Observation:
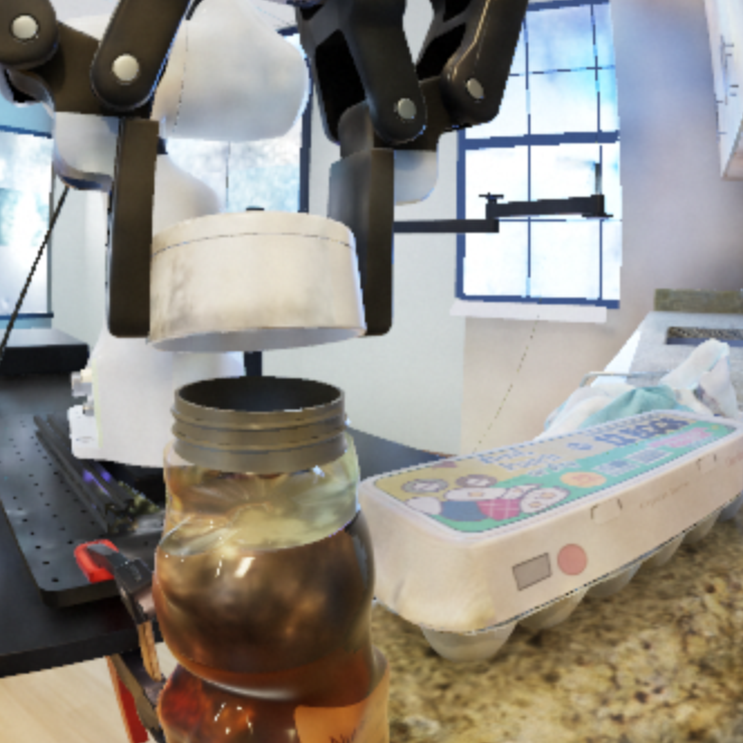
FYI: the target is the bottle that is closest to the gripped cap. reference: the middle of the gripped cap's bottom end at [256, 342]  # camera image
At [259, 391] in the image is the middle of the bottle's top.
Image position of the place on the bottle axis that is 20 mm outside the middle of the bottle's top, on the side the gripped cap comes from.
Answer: [259, 287]

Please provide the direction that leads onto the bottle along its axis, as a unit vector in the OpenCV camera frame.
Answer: [-0.02, 1.00, 0.01]

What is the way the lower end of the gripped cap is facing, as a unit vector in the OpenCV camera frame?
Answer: [0.10, 0.97, -0.20]

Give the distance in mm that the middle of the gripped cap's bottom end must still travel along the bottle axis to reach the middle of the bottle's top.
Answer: 10 mm

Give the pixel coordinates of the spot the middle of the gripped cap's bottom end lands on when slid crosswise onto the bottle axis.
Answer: [259, 339]

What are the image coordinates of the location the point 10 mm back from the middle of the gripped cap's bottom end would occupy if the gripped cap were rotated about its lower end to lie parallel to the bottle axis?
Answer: [256, 287]

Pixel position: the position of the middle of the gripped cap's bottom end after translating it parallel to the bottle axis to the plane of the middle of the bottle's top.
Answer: [256, 395]

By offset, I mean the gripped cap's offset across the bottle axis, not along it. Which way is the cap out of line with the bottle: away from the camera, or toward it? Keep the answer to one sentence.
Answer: It is out of line toward the camera.

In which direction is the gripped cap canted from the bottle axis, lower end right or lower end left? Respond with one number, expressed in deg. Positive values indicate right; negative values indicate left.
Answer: 4

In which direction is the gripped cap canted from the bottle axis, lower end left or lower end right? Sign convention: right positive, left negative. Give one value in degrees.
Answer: 4

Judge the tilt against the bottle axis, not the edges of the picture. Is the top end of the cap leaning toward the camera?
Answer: No

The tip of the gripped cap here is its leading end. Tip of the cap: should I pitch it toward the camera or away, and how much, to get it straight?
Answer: Away, 13°
